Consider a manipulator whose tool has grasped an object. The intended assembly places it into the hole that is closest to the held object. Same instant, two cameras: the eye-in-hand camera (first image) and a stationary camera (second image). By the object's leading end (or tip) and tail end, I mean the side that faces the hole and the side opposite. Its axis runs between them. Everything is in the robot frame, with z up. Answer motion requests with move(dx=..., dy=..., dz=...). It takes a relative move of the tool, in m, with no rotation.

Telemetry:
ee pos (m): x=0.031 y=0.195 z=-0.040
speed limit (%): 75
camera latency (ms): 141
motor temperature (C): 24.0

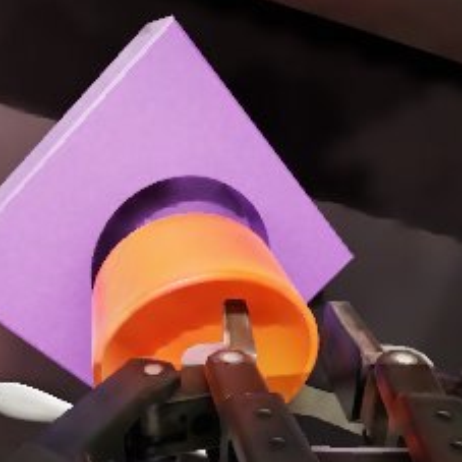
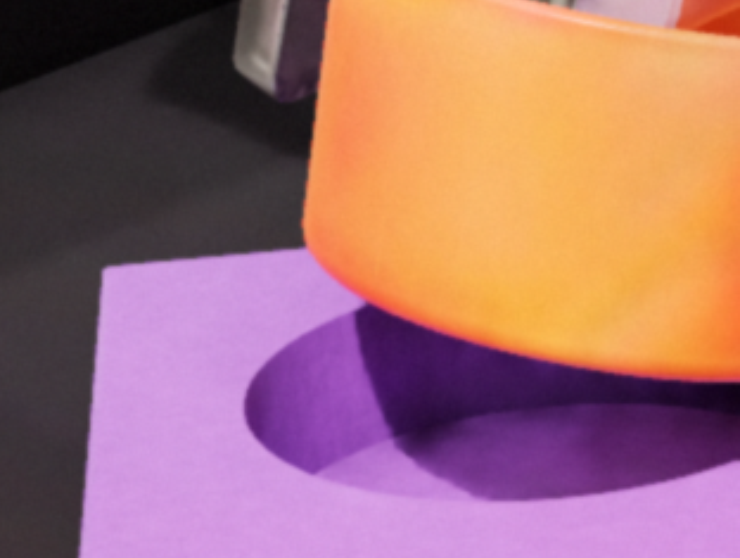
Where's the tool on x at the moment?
0.031 m
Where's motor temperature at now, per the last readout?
24.0 C
